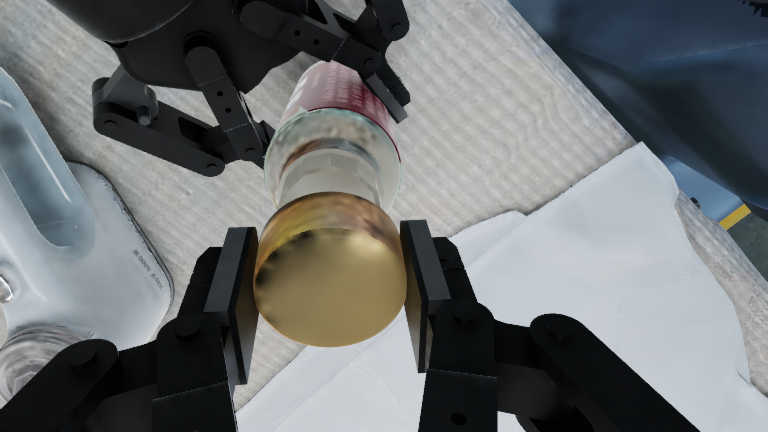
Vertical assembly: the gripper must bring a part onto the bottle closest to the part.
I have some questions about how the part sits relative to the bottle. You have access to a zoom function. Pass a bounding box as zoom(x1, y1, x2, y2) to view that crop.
zoom(210, 140, 460, 390)
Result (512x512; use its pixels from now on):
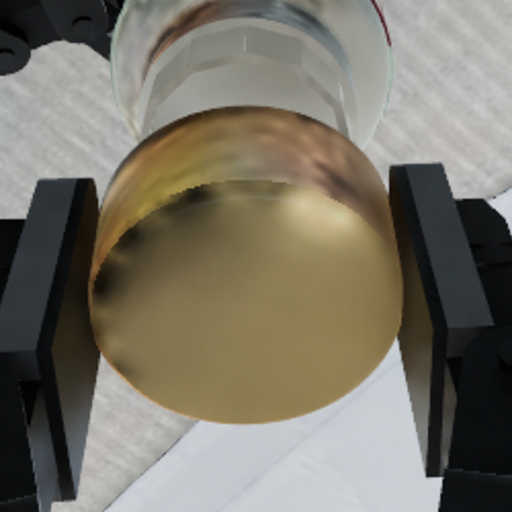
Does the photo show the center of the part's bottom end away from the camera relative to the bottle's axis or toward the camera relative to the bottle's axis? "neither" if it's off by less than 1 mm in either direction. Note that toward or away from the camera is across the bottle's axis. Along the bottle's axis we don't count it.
neither
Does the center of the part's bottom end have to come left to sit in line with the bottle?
Yes
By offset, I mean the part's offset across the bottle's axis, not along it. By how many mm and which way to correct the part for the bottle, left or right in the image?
1.0 mm left
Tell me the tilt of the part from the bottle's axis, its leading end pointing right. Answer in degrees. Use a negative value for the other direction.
-2
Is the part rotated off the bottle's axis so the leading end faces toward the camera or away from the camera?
Toward
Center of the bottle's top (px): [245, 154]
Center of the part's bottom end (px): [247, 230]
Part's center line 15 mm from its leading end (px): [248, 298]
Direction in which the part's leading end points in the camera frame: [-0.08, -0.53, 0.84]
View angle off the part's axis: 36°
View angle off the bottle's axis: 24°
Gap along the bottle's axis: 26.0 mm
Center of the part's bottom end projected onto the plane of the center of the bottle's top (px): [251, 153]
